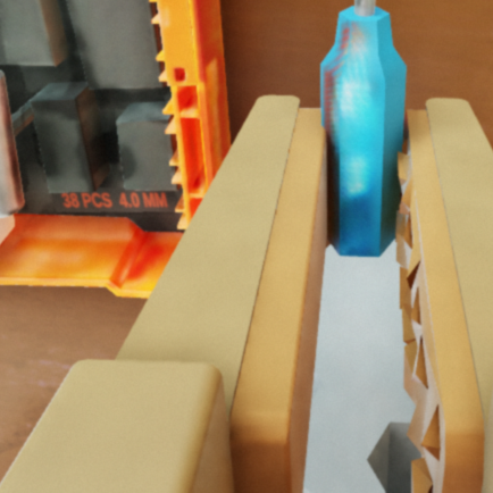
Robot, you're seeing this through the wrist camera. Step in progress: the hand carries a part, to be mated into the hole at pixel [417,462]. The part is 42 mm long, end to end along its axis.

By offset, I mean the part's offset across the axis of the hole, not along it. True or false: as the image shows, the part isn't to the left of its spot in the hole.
False

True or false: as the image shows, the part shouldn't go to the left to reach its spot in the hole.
True

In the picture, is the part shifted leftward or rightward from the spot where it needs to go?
It's shifted leftward.

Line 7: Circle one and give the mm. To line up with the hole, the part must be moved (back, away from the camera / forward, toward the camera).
Forward, toward the camera, 0.7 mm
